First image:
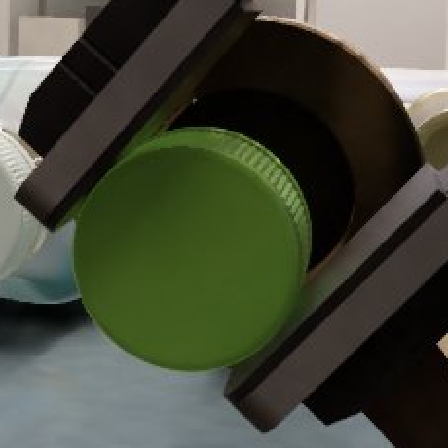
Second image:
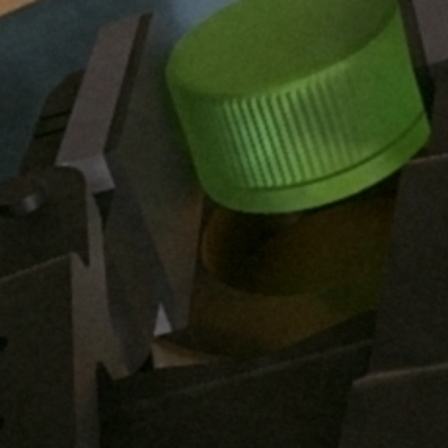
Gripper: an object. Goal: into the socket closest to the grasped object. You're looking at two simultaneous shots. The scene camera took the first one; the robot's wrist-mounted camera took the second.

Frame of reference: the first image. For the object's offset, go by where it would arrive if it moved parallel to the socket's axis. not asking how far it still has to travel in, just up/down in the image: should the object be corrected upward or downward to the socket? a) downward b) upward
b
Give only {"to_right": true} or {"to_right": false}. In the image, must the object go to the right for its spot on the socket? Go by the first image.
{"to_right": true}
